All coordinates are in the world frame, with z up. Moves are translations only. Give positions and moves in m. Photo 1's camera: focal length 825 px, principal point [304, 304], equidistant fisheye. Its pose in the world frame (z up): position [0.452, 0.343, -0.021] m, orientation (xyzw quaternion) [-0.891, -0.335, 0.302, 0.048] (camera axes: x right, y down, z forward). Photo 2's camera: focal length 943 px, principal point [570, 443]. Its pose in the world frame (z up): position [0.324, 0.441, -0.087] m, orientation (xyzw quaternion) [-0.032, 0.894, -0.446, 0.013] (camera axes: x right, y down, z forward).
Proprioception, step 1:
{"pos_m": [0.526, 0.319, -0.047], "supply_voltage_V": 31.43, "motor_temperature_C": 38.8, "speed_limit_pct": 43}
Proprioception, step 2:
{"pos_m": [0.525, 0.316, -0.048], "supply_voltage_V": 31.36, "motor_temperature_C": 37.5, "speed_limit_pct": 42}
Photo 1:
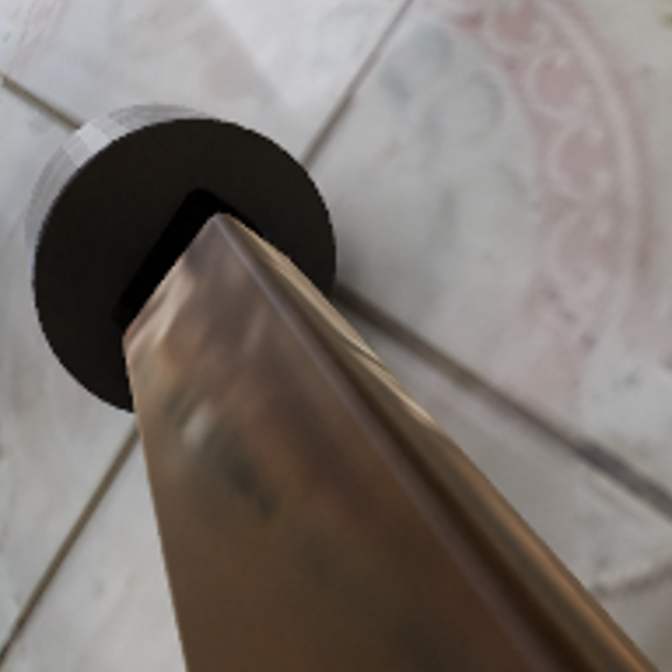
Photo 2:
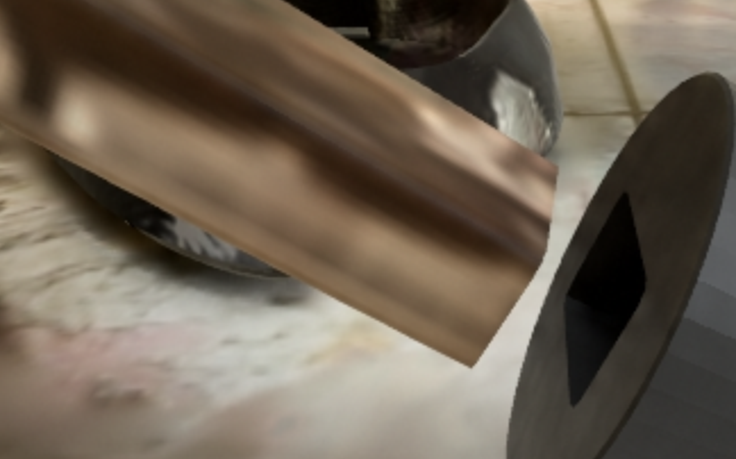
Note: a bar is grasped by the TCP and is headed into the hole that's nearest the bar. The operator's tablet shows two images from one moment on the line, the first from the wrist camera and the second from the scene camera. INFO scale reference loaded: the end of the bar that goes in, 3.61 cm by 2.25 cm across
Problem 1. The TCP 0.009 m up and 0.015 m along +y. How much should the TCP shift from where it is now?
[0.000, 0.015, 0.009]

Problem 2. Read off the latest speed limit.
42%
